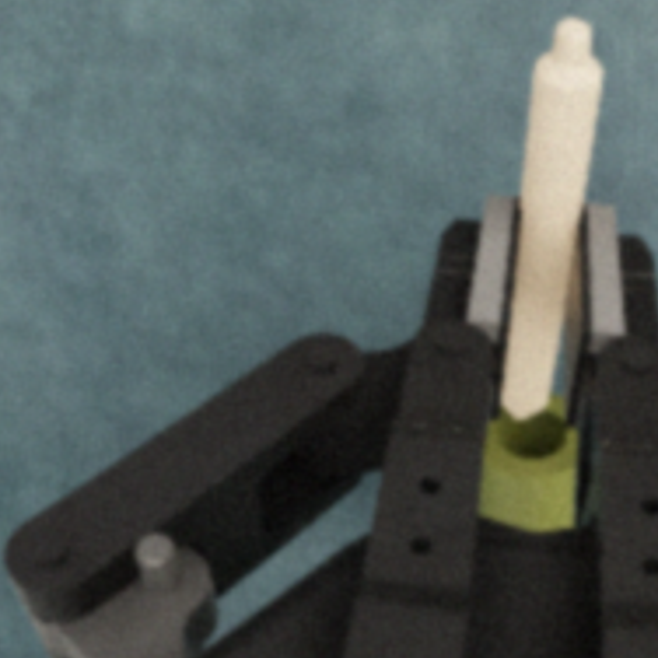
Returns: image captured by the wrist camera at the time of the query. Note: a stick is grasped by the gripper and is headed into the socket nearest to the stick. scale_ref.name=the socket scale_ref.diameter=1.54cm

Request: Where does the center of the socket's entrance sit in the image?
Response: (532, 432)

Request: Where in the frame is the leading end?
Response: (520, 413)

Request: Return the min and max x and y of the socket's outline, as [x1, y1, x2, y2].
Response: [497, 407, 568, 459]

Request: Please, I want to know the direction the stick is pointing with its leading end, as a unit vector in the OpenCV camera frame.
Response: [-0.03, 0.80, 0.60]

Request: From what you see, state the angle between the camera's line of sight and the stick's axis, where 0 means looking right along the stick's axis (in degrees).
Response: 37

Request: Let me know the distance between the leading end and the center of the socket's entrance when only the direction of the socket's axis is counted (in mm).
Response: 2

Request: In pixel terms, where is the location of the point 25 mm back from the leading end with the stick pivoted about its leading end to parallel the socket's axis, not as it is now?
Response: (522, 330)

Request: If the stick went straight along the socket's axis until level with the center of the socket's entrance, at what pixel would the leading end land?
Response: (520, 420)

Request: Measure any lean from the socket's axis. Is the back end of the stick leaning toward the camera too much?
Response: Yes

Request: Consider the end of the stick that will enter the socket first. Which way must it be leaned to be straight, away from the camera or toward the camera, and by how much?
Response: Toward the camera, 7°

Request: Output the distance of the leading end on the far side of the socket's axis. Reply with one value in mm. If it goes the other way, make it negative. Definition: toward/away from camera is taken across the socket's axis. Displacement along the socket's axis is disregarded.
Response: 4

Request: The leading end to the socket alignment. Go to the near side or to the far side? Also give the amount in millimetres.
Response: 4 mm to the near side

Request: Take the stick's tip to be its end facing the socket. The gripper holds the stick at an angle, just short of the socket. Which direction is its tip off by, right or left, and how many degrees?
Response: Left, 4 degrees

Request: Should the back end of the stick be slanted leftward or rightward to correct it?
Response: It should be slanted leftward.
